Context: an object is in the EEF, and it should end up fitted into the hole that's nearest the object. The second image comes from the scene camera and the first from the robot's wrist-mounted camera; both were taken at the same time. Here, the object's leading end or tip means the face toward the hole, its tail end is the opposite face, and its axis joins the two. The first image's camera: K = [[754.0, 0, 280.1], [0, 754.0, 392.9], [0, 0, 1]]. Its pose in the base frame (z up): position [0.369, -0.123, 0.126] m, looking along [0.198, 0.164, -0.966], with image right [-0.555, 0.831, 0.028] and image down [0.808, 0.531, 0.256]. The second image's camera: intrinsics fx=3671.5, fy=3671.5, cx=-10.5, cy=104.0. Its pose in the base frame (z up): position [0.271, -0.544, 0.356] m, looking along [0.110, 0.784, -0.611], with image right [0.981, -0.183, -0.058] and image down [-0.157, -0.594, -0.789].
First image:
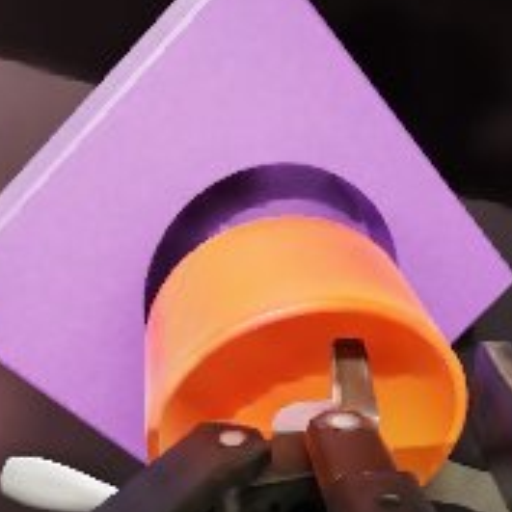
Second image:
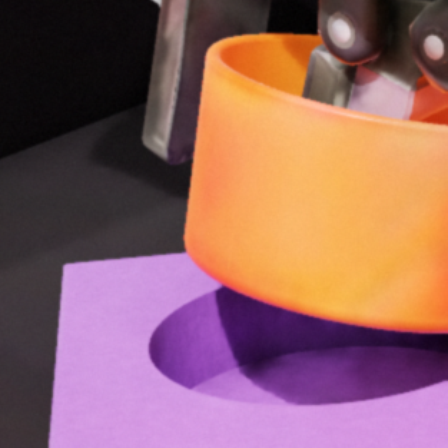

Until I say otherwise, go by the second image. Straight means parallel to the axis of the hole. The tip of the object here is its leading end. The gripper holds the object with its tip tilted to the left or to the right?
The tip is tilted to the left.

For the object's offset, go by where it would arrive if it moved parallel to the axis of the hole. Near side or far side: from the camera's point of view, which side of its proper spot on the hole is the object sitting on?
Far side

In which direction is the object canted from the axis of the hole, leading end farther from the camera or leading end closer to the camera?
Closer

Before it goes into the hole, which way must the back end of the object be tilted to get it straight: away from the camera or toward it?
The back end must be tilted 5.9° toward the camera.

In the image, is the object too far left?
No

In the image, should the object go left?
Yes
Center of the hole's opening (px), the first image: (277,300)
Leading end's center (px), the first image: (278,331)
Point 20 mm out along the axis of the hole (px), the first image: (307,332)
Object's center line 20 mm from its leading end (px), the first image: (296,390)
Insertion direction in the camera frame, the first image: [-0.31, -0.42, 0.85]
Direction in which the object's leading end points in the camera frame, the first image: [-0.18, -0.64, 0.75]
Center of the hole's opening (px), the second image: (331,331)
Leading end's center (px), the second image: (354,282)
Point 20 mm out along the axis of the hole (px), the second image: (320,217)
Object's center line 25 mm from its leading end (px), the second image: (380,134)
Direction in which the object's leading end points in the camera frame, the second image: [-0.15, 0.96, 0.23]
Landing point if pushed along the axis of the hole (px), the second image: (358,325)
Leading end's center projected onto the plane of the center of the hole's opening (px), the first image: (268,319)
